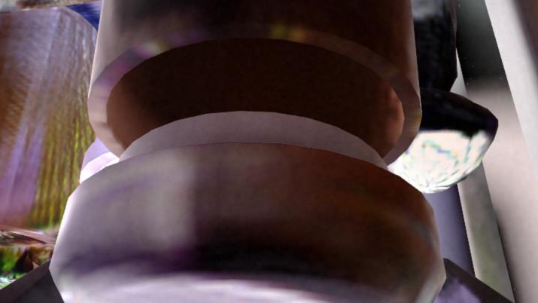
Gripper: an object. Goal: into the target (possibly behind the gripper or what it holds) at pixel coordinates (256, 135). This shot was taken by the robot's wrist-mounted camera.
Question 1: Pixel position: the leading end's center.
(253, 193)
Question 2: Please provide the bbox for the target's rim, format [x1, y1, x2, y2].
[106, 38, 403, 192]
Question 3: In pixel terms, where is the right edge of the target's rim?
(399, 139)
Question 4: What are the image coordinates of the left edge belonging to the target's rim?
(109, 131)
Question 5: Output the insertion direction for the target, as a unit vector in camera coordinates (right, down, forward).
[0.00, -0.87, 0.49]
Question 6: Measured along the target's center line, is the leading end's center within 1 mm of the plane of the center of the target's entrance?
No
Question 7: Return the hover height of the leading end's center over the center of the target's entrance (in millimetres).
13.3
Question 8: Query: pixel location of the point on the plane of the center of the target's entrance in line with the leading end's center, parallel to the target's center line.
(255, 146)
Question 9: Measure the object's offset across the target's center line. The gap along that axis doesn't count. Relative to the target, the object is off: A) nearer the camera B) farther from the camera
B
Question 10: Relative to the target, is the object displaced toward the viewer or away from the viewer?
Away from the viewer
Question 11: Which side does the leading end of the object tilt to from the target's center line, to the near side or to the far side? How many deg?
5 deg to the far side
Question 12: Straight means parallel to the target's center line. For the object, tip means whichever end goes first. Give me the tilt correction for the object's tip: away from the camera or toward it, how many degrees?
Toward the camera, 5°
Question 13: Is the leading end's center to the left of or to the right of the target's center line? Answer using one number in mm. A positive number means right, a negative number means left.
-0.2
